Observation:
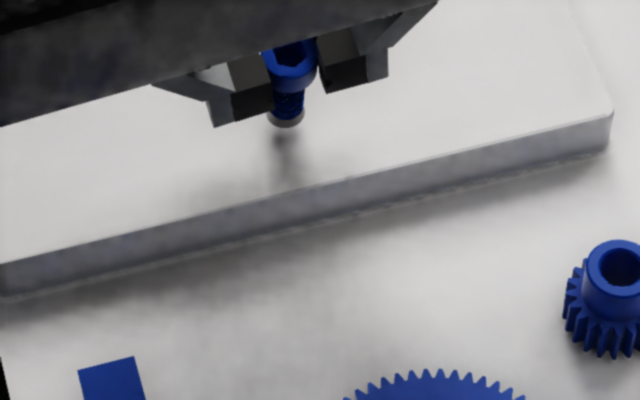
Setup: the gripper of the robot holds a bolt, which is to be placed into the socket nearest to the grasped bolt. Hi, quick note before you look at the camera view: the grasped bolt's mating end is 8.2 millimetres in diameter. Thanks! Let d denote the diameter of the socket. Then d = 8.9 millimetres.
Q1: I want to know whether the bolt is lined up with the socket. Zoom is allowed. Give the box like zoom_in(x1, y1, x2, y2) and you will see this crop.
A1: zoom_in(210, 0, 410, 200)
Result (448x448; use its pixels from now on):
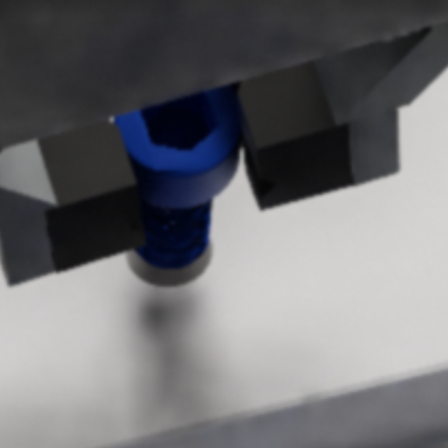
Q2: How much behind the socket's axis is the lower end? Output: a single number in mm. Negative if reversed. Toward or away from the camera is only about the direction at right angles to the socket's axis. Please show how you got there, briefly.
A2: Lower end at [170, 235], socket at [168, 251]
Gap along the axis ≈ 4.9 mm
Pushed straight in, it lands at [171, 263]
Its miss has a component of 12.2 px toward the viewer
Scale that way ≈ 7.69 px/mm
Offset = 12.2 / 7.69 = 1.6 mm
So: -1.6
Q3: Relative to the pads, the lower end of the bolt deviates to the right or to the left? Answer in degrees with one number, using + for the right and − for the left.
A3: -5
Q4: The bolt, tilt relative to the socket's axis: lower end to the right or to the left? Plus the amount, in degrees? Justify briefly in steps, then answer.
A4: Lower end at [170, 235]
20 mm back along its center line: [176, 152]
If it were straight, that would be at [165, 118]
The difference has a component of 9.6 px to the right
At about 9.95 px/mm, that's 9.6 / 9.95 = 1.0 mm
Its top leans asin(1.0 / 20) = 3° that way, so its lower end points to the left
So: left, 3°
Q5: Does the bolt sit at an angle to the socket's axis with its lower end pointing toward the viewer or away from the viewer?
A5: away
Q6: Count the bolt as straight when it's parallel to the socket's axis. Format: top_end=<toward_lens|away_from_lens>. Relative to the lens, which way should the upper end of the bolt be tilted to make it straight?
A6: top_end=away_from_lens
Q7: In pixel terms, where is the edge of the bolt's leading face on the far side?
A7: [168, 199]
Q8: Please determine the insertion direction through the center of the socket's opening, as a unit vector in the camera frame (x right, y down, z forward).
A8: [0.01, 0.55, 0.83]
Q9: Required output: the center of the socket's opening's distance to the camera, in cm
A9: 49.1 cm
